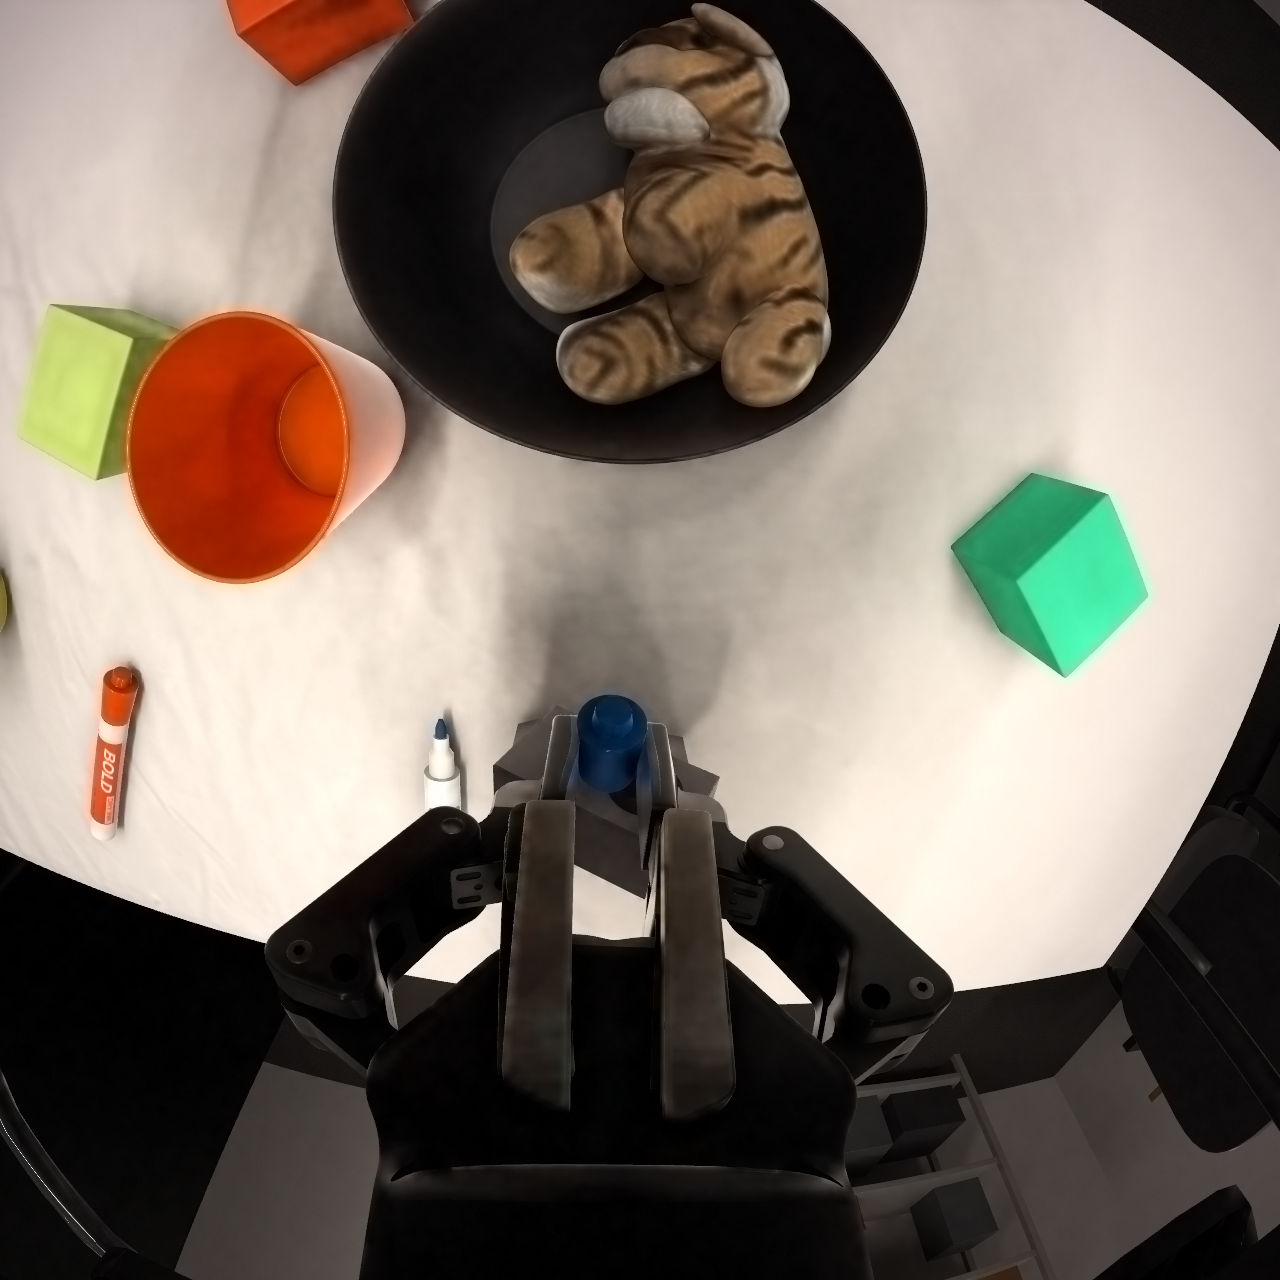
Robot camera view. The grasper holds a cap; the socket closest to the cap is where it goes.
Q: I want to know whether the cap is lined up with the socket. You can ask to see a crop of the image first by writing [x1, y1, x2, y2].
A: [470, 610, 740, 880]
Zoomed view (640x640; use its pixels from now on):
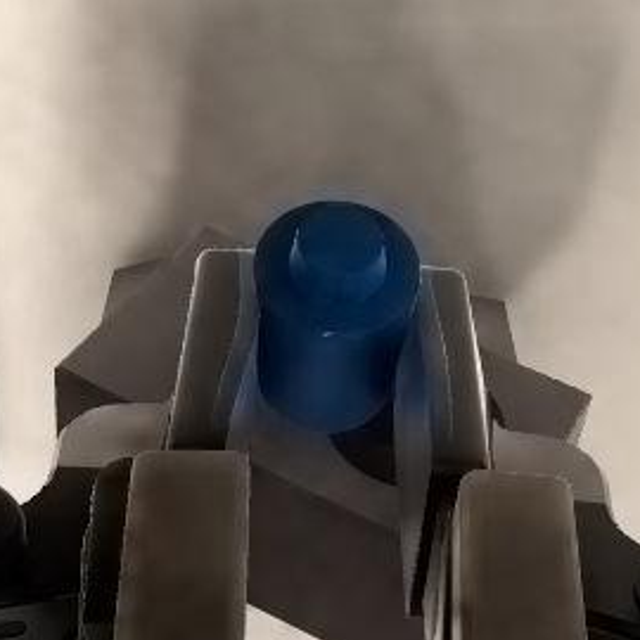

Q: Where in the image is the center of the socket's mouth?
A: (415, 421)

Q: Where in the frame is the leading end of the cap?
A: (324, 376)

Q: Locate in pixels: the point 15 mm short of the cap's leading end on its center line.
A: (332, 309)

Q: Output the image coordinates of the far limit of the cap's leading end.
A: (335, 321)

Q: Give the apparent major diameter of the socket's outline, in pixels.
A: 182

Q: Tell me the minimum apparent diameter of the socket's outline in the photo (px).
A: 130

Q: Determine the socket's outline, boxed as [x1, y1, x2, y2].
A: [324, 358, 505, 490]

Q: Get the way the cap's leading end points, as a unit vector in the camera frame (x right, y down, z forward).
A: [-0.10, 0.68, 0.73]

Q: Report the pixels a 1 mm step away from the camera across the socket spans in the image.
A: 5.5

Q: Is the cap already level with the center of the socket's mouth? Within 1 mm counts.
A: no

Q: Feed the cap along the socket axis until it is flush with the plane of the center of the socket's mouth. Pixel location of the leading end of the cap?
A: (318, 420)

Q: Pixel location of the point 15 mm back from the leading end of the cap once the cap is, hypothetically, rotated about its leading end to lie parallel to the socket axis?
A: (337, 287)

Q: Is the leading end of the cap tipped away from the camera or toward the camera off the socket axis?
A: away

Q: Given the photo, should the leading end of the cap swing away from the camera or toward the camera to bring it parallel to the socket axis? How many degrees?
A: 14° toward

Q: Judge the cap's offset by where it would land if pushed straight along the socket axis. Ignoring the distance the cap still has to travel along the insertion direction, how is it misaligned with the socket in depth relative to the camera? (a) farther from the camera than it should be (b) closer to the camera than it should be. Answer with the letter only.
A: b

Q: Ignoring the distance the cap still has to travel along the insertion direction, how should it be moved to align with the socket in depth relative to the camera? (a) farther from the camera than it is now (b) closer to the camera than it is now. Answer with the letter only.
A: a
